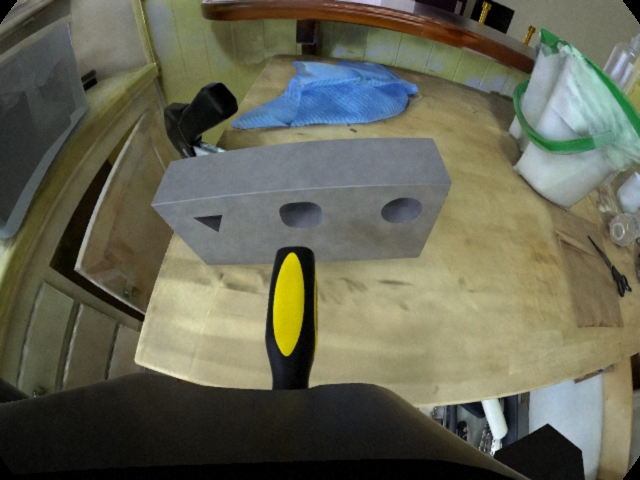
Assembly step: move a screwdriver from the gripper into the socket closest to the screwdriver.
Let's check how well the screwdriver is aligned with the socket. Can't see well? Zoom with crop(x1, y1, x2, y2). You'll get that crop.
crop(160, 90, 470, 400)
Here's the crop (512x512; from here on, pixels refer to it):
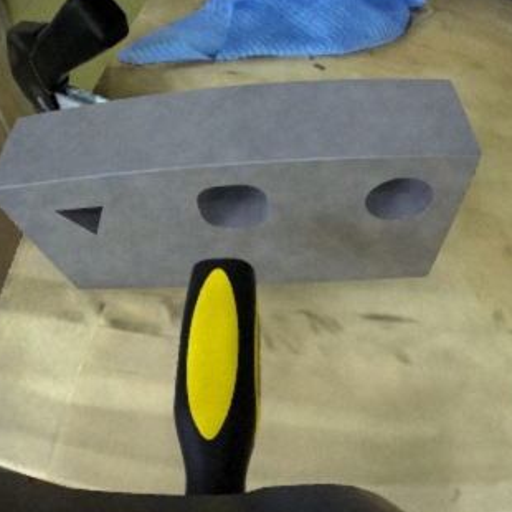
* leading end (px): (225, 268)
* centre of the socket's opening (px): (233, 207)
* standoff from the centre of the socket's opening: 28.9 mm
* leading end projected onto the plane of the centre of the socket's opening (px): (228, 203)
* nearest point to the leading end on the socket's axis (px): (230, 272)

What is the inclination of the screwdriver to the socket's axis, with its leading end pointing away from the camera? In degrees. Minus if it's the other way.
0.3

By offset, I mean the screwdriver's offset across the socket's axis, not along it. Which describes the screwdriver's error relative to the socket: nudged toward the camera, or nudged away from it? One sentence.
It's nudged toward the camera.

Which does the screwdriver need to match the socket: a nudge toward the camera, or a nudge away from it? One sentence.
It needs a nudge away from the camera.
